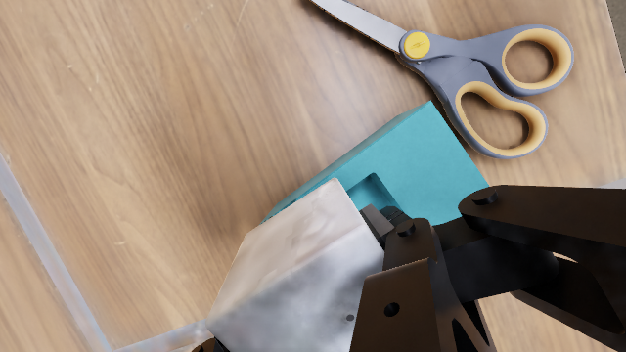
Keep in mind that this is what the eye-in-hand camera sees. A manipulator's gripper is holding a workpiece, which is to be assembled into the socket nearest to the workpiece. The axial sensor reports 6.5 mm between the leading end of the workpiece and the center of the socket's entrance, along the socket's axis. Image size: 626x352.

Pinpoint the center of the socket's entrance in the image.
(361, 244)
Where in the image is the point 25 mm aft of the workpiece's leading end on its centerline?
(323, 277)
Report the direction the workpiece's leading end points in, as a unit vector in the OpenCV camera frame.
[-0.06, -0.24, 0.97]
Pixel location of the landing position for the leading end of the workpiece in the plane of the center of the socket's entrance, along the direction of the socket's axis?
(318, 240)
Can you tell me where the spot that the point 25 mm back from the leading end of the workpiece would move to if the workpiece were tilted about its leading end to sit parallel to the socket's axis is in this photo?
(317, 270)
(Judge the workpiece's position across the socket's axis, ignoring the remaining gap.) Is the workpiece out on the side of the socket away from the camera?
No
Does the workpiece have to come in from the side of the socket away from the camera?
No
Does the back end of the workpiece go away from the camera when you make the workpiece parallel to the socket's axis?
No
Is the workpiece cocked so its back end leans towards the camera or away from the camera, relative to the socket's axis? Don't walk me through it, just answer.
Away
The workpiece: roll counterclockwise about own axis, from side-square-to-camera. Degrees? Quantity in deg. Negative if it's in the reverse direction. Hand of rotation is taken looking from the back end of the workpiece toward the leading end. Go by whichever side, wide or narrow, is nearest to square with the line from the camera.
25
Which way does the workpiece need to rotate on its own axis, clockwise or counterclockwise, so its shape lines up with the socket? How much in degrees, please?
4° counterclockwise
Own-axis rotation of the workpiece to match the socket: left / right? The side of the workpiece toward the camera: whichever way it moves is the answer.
Left
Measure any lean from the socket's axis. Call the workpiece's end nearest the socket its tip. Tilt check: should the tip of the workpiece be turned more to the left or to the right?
right
